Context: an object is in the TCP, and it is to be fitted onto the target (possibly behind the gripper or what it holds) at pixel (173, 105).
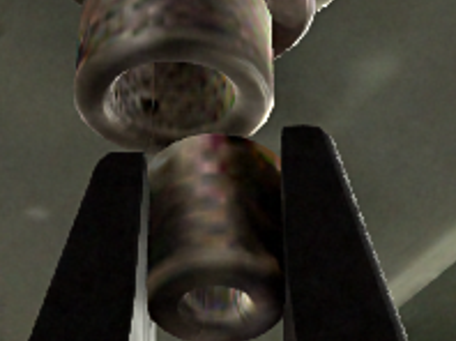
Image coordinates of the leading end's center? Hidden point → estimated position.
[216, 172]
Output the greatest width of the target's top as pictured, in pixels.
201
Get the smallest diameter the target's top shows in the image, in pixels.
120
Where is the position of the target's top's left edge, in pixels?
[72, 105]
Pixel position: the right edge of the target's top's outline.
[275, 105]
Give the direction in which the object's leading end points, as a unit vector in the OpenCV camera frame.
[0.00, -0.69, 0.72]
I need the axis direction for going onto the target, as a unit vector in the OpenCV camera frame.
[0.00, -0.73, 0.69]
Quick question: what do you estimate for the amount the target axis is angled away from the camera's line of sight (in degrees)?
54
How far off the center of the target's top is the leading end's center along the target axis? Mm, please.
5 mm
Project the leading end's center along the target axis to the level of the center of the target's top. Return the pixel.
[216, 123]
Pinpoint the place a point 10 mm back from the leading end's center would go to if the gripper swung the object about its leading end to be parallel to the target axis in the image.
[217, 285]
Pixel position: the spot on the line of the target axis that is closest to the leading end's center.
[173, 155]
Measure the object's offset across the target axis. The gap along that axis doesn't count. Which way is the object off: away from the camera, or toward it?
away
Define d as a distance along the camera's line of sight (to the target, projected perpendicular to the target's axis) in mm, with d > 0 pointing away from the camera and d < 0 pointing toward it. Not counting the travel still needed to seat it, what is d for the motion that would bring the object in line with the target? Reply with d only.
-2
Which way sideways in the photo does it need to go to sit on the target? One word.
left
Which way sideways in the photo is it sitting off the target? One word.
right
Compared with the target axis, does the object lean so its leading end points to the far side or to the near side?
far side
